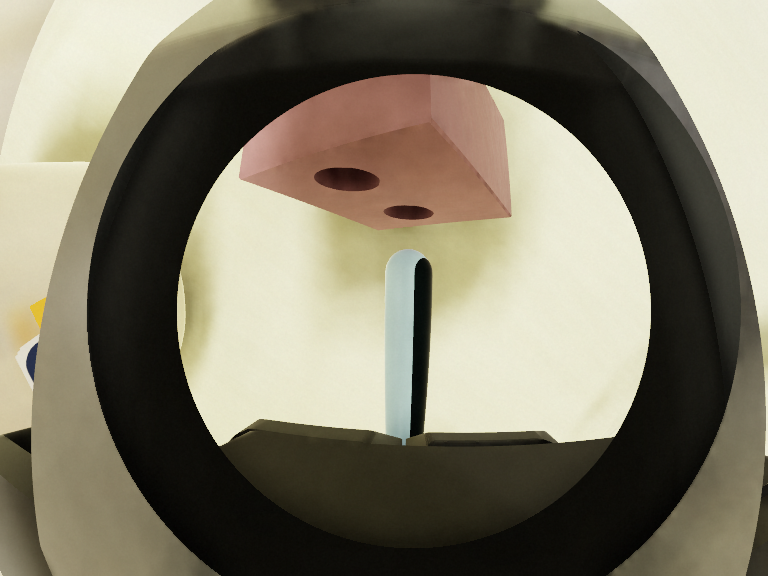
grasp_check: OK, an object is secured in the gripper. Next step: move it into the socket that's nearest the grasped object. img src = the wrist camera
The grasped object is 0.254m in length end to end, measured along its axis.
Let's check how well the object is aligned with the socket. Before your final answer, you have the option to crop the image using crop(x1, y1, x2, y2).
crop(280, 190, 600, 510)
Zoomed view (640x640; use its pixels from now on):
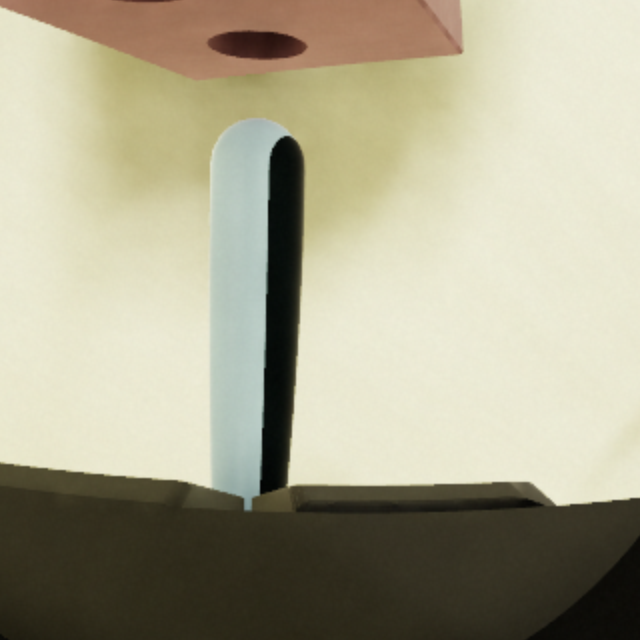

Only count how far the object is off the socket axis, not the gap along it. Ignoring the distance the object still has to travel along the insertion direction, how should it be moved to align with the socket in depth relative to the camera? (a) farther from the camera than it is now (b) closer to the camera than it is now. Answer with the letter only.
a

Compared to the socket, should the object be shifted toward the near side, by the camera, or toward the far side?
Toward the far side, 10.5 mm.

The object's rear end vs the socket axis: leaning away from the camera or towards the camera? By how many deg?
towards, 5°

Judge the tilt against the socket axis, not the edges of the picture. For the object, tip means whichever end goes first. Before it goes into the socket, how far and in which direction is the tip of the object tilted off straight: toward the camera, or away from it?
5° away from the camera

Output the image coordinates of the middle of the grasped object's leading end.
(258, 119)

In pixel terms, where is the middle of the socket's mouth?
(257, 46)

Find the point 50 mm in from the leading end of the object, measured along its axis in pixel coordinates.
(244, 459)

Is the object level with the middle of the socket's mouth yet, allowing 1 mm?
no

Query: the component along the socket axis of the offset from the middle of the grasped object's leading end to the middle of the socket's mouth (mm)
14.5 mm

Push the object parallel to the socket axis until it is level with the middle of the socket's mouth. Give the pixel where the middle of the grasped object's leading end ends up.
(259, 27)

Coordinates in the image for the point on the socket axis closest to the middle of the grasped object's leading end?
(256, 131)
